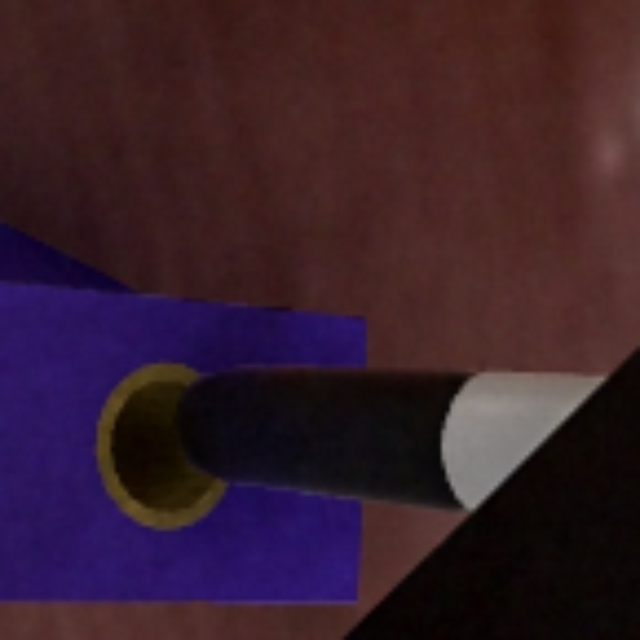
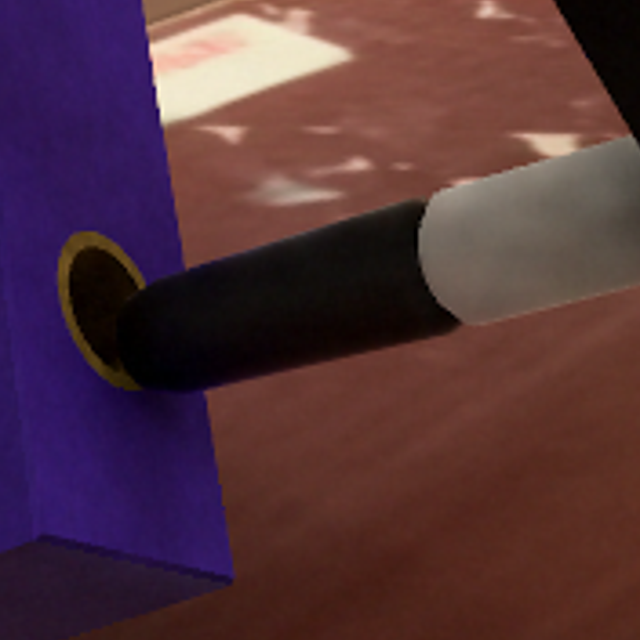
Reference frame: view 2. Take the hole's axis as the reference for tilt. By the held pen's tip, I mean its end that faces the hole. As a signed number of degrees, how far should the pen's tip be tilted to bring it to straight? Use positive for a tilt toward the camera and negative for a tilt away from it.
+6°
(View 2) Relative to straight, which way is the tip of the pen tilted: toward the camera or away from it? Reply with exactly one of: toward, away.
away
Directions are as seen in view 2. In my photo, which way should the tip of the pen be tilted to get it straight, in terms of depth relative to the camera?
Toward the camera
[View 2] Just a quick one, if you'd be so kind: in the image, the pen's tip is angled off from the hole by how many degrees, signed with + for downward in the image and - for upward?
-5°
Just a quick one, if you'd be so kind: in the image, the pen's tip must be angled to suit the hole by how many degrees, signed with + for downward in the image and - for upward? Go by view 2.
+5°
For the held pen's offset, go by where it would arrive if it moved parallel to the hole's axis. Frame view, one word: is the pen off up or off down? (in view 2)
down
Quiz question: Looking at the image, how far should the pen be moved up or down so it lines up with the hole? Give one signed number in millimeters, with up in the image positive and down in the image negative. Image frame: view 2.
+3.3 mm
